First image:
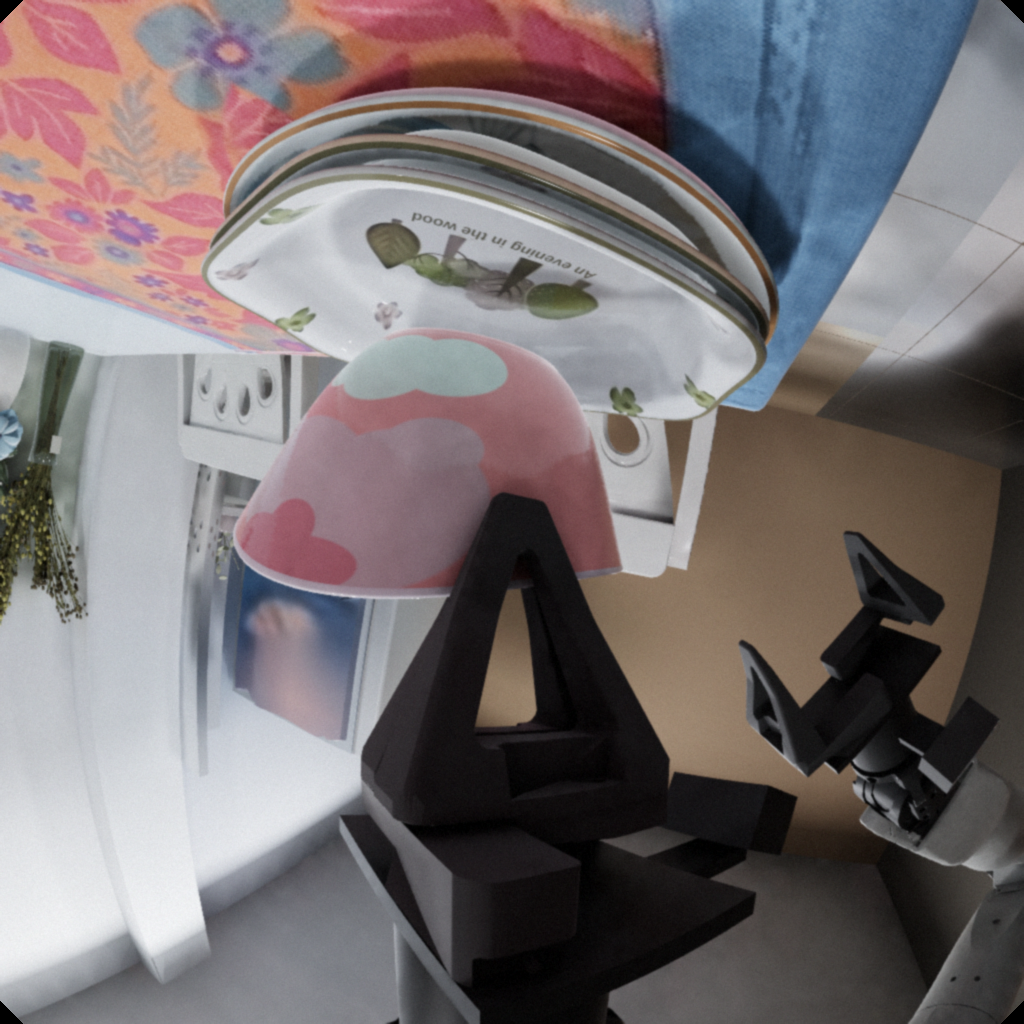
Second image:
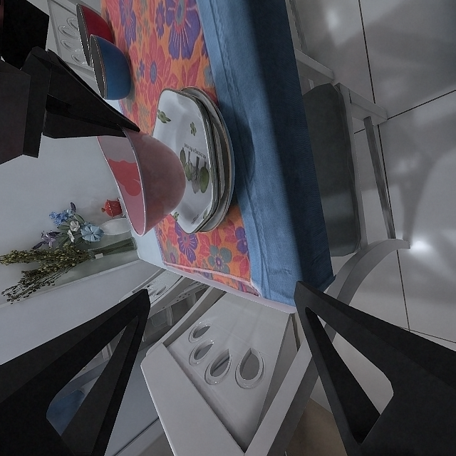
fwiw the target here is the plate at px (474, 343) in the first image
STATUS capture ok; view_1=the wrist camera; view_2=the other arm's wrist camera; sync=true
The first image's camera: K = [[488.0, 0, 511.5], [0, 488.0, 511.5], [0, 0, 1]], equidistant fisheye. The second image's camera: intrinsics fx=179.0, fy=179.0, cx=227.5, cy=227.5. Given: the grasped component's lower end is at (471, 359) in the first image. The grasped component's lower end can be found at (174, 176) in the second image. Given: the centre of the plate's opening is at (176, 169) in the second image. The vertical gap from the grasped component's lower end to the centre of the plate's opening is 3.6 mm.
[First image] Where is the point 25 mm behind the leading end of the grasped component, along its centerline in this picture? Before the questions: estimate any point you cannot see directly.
(457, 422)
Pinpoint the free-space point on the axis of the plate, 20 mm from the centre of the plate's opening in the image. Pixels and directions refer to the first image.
(461, 394)
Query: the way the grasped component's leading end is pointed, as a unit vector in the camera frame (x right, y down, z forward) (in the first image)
[0.20, -0.98, -0.03]
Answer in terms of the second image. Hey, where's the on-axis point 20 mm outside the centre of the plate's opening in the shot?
(163, 169)
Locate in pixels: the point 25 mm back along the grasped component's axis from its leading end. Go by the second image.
(158, 178)
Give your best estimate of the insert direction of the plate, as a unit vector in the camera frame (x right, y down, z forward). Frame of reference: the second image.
[0.78, -0.24, 0.58]
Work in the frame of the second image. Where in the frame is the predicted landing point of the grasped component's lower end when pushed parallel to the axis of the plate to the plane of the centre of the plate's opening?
(177, 176)
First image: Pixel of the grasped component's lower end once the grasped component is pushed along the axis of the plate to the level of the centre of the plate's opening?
(473, 351)
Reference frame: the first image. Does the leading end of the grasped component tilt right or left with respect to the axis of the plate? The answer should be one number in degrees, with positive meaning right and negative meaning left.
-1
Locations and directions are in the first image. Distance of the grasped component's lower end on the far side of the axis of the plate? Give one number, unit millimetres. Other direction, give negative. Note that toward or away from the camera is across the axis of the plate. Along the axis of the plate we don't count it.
11.3
